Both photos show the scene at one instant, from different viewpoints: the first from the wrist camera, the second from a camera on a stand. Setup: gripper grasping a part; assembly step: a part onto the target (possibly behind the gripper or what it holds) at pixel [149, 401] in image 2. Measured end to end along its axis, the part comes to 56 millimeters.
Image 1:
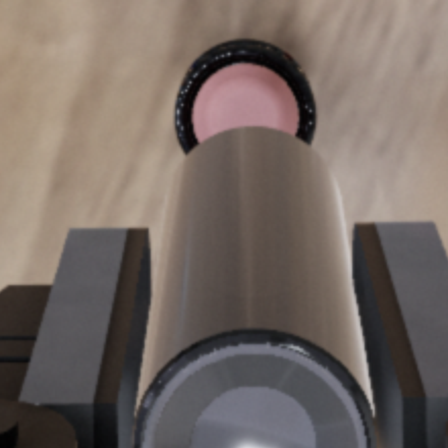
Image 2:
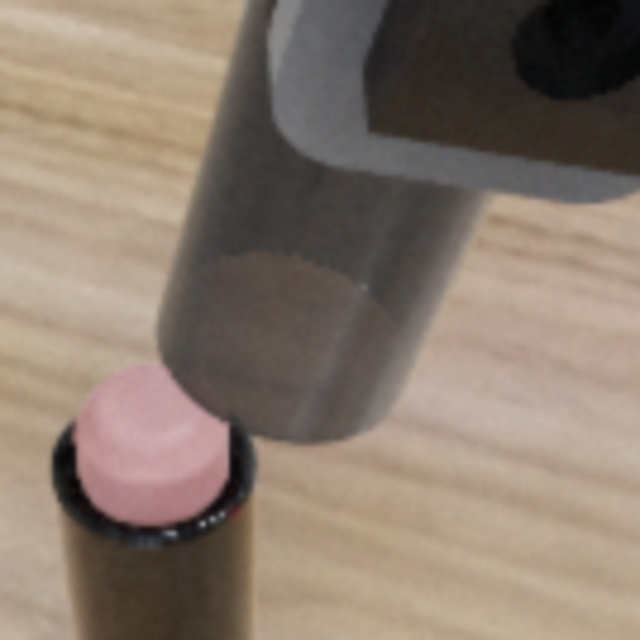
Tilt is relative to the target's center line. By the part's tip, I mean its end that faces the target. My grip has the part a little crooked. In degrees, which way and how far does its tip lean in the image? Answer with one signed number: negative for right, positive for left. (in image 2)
13°

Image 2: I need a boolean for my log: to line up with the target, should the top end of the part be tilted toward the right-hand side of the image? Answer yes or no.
no

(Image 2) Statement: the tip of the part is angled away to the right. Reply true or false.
false

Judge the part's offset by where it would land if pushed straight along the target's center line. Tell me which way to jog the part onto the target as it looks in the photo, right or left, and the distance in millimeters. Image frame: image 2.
Left, 9.7 millimeters
